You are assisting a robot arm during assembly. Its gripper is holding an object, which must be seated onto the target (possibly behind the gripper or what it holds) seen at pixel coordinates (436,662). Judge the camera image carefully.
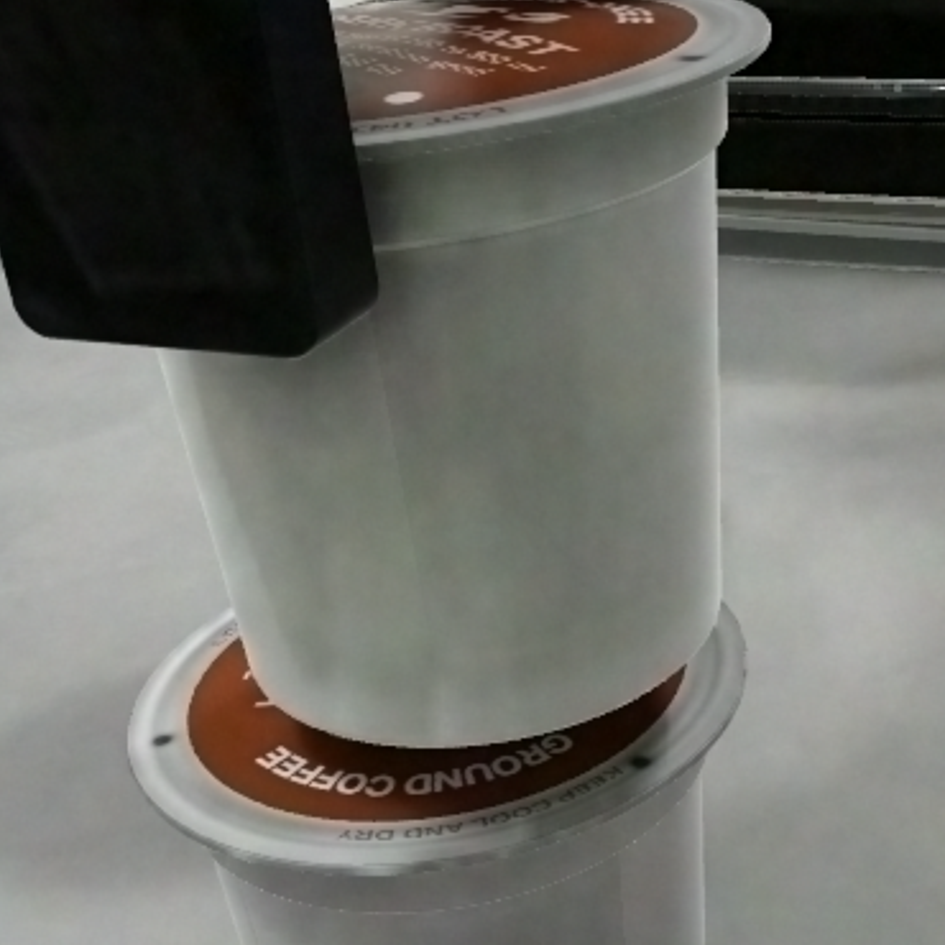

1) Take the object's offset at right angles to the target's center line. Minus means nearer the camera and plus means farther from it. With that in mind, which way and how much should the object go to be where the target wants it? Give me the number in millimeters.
+4.3 mm

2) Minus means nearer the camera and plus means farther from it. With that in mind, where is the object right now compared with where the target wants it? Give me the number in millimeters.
-4.3 mm

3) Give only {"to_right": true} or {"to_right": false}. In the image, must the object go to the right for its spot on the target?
{"to_right": false}

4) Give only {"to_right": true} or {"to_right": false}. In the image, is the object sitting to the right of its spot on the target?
{"to_right": true}

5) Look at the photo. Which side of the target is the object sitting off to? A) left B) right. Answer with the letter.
B
